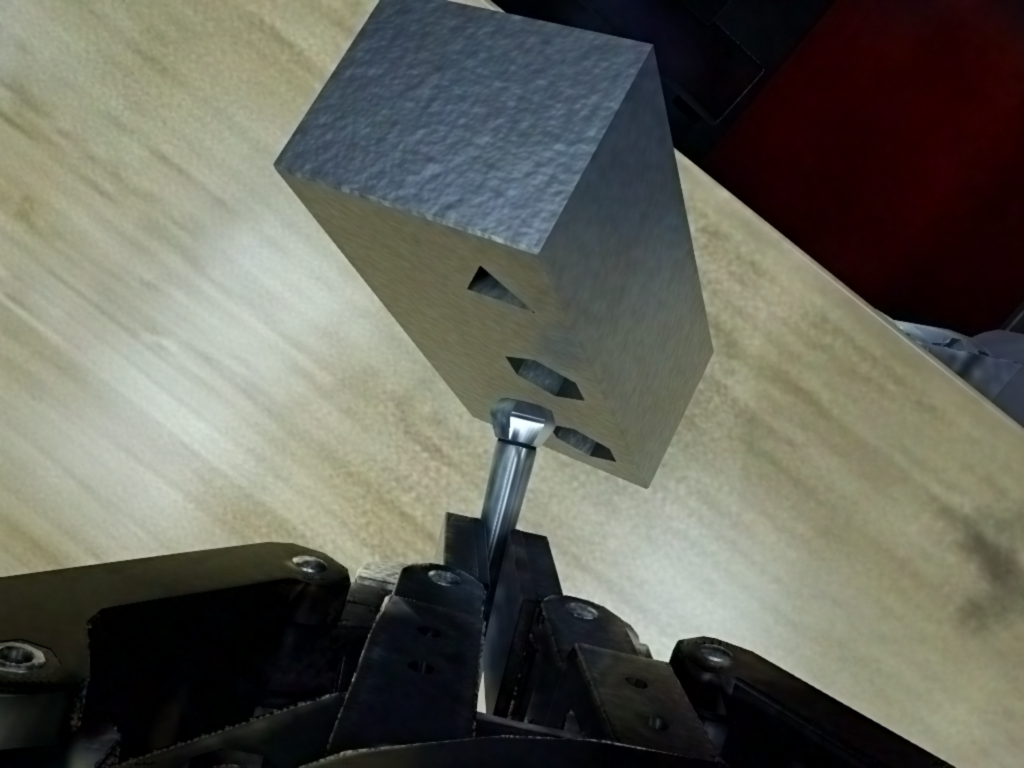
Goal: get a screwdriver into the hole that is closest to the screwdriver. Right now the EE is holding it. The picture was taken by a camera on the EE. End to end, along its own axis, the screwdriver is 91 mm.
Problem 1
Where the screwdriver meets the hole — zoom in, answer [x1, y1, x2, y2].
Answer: [290, 280, 660, 650]
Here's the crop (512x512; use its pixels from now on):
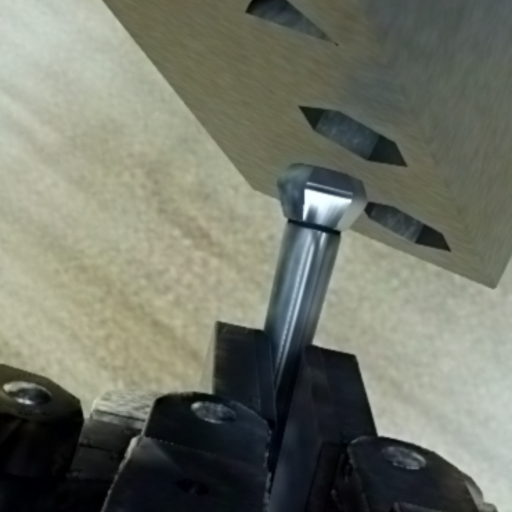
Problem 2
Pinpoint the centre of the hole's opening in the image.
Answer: (353, 136)
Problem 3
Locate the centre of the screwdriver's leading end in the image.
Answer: (327, 169)
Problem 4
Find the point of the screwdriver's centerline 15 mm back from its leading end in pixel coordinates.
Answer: (301, 281)
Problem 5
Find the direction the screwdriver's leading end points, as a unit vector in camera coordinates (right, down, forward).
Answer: [0.23, -0.97, 0.08]
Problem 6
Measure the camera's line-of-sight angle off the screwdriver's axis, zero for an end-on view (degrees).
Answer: 86
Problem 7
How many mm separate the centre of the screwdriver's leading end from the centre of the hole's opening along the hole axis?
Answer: 6.9 mm
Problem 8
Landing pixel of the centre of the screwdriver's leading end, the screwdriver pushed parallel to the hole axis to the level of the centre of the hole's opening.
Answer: (351, 124)
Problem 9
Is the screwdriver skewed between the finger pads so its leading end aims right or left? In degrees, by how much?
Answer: 0 degrees
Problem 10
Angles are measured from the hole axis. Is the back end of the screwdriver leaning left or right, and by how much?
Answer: Right, 14°
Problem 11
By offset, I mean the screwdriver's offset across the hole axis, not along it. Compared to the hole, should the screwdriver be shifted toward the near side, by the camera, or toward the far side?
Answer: Toward the far side, 4.8 mm.
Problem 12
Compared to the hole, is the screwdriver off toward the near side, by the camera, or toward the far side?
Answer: Toward the near side, 4.8 mm.
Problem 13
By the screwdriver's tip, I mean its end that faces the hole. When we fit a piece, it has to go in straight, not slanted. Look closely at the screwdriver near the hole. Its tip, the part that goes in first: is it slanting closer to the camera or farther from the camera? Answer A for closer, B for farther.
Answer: A
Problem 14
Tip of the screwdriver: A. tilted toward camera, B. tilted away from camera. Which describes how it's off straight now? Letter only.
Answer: A
